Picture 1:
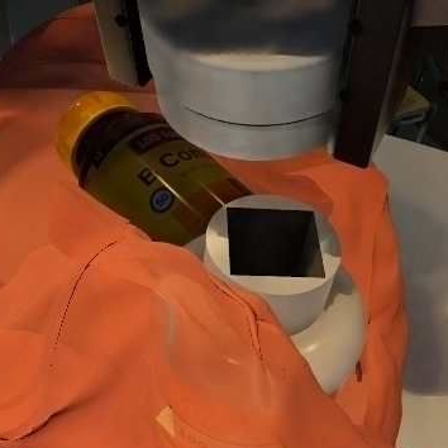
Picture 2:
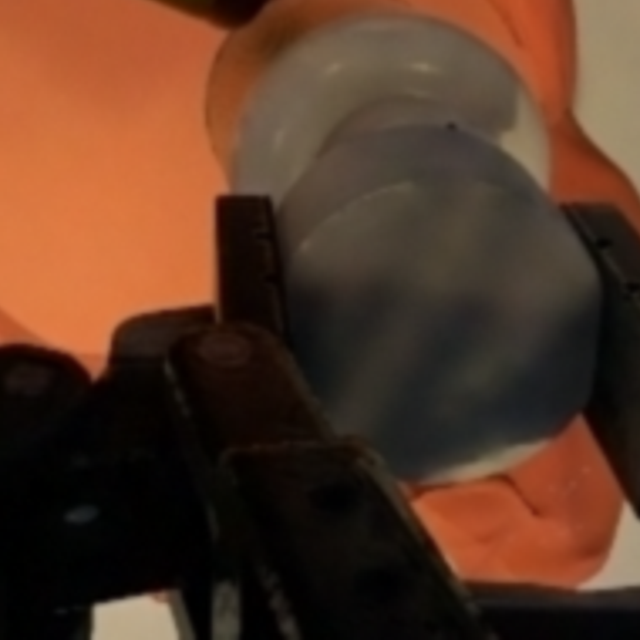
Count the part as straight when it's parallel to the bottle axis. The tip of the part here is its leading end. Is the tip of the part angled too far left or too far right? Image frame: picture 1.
Too far right
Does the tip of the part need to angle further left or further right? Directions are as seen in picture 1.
Further left
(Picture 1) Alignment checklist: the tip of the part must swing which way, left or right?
left
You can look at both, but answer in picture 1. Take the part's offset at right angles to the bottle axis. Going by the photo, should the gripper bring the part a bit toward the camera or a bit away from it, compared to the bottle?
A bit toward the camera, 5.7 mm.
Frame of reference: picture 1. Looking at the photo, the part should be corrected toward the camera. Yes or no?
Yes
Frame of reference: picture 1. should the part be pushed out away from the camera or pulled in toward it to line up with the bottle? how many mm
pulled in toward the camera, 5.7 mm
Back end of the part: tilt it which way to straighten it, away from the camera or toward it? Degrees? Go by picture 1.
Away from the camera, 7.5°
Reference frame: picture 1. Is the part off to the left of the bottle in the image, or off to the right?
It's off to the left.
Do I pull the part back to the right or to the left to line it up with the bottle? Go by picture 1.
right
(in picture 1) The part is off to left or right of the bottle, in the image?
Left
